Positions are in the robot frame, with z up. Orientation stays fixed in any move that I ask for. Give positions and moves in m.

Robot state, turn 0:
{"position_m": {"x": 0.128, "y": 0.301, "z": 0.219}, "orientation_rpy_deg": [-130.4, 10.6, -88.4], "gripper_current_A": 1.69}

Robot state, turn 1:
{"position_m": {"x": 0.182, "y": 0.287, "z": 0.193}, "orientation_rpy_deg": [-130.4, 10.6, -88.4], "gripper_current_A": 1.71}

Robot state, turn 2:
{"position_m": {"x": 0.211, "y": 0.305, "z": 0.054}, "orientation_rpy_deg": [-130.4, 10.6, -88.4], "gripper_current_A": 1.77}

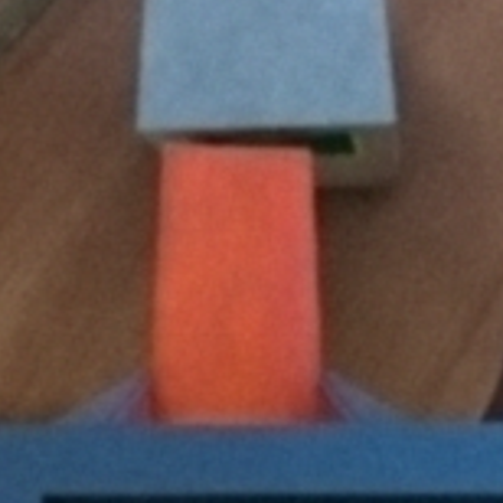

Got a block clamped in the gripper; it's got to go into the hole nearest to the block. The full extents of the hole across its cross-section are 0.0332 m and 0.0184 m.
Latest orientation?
[-130.4, 10.6, -88.4]
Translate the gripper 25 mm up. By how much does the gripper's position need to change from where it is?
{"x": 0.000, "y": 0.000, "z": 0.025}
